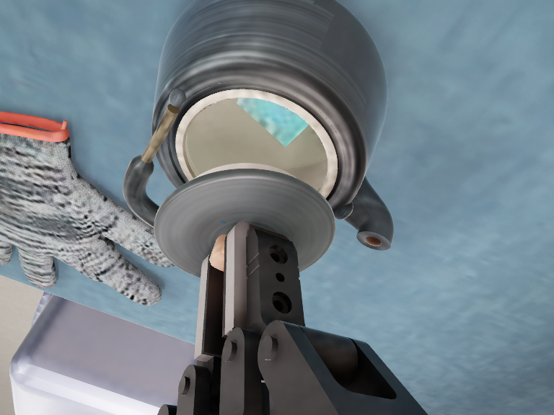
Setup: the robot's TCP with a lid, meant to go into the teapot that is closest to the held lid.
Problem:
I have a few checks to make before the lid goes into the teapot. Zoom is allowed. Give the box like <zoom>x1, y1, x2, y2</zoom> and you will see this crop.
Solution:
<zoom>110, 10, 420, 320</zoom>
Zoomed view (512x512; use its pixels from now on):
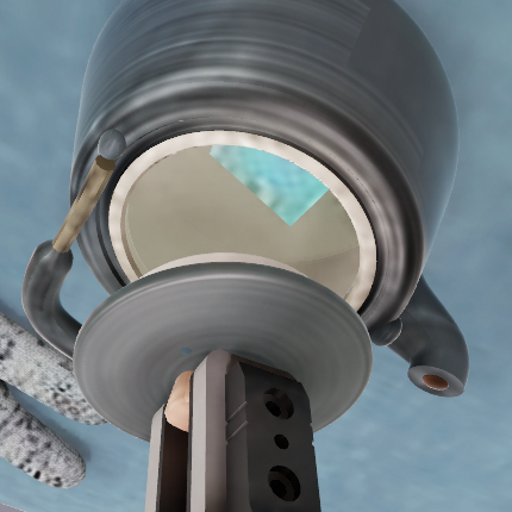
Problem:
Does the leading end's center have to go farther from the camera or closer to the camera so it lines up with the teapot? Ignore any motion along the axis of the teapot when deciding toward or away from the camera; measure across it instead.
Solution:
closer
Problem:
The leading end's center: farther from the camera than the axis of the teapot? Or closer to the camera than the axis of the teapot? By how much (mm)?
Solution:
11.3 mm farther
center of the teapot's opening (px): (239, 253)
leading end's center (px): (224, 331)
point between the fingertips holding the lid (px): (226, 421)
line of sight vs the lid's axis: 50°
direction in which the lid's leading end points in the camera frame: [-0.06, -0.76, 0.65]
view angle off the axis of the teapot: 41°
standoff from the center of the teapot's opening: 12.8 mm
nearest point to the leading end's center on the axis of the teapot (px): (226, 292)
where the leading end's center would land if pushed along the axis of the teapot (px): (237, 292)
